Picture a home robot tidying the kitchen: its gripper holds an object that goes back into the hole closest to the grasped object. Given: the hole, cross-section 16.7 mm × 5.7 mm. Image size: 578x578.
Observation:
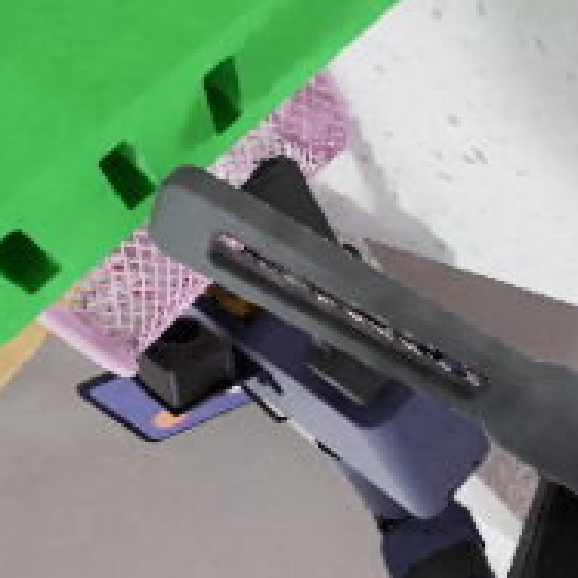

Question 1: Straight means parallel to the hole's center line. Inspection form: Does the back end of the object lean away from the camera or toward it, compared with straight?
The back end leans 10° away from the camera.
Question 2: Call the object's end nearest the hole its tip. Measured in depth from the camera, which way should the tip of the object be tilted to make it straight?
Away from the camera
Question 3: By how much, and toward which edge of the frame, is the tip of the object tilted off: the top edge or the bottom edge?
12° toward the bottom edge
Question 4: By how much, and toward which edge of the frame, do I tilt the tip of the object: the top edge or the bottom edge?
12° toward the top edge
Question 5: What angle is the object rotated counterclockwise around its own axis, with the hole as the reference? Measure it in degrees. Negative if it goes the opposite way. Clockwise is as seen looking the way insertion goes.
-26
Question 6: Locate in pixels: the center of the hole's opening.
[130, 175]
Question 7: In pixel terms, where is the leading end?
[158, 199]
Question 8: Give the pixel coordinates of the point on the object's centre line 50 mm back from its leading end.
[467, 371]
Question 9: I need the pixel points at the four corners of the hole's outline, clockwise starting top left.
[96, 162], [131, 133], [159, 186], [129, 212]
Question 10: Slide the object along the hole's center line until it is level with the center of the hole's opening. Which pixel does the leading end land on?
[130, 175]
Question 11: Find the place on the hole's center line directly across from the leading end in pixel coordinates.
[159, 199]
